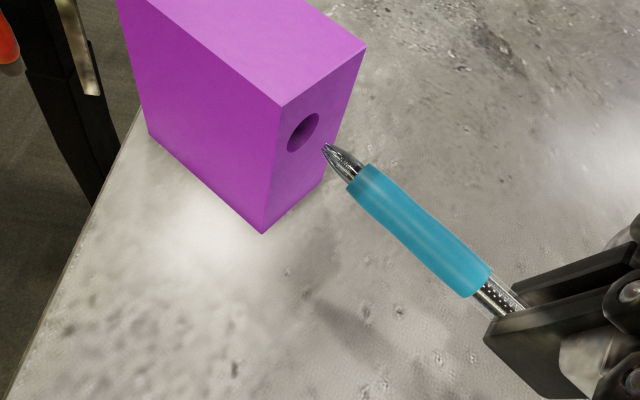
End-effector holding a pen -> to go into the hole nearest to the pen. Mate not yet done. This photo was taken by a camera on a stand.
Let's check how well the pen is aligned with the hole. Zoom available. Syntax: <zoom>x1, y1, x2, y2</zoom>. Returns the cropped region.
<zoom>260, 80, 440, 260</zoom>
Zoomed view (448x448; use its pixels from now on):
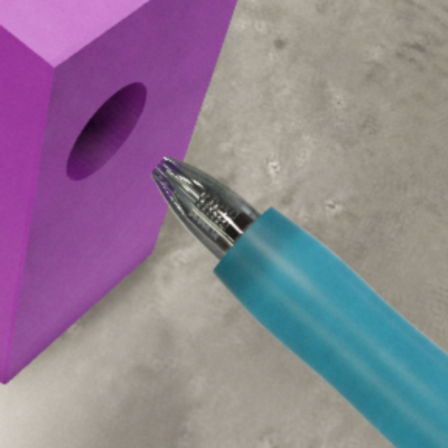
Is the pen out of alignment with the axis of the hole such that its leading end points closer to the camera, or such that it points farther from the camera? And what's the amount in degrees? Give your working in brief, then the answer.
If it were straight, the pen would be seen about 73° from end-on
It's seen about 80° from end-on
Its tail end leans 80 - 73 = 7° farther from the camera, so its leading end points closer to the camera
=> 7° closer
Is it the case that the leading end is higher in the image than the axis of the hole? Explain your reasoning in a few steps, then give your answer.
Leading end at (159, 165), hole at (107, 132)
Gap along the axis ≈ 7.6 mm
Pushed straight in, it lands at (108, 124)
Its miss has a component of 6.8 px up in the image
Scale that way ≈ 8.95 px/mm
Offset = 6.8 / 8.95 = 0.8 mm
=> Yes
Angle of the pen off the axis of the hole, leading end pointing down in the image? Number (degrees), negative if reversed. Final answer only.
-3
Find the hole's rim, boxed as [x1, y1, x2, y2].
[66, 82, 146, 181]
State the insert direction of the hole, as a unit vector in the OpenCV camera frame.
[-0.75, -0.62, 0.22]
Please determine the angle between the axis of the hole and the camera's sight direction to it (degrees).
70
